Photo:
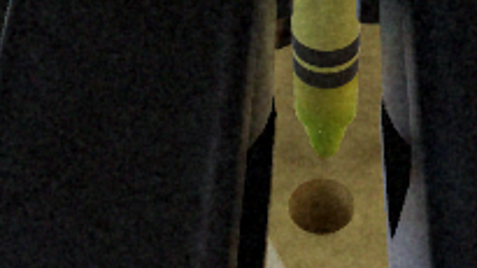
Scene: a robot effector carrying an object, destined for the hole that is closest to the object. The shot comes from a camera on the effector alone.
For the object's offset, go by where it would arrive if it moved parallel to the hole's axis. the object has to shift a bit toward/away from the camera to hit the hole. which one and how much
toward, 7.0 mm
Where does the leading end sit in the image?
[325, 151]
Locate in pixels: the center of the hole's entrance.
[321, 205]
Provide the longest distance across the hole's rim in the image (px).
67 px
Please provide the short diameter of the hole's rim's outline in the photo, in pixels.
56 px
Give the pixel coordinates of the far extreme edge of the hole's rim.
[321, 178]
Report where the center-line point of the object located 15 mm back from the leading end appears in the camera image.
[326, 77]
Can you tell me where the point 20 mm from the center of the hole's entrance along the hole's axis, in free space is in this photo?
[321, 106]
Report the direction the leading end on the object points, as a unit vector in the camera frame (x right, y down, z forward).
[0.00, 0.71, 0.70]
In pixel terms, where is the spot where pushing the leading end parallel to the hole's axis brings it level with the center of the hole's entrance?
[325, 162]
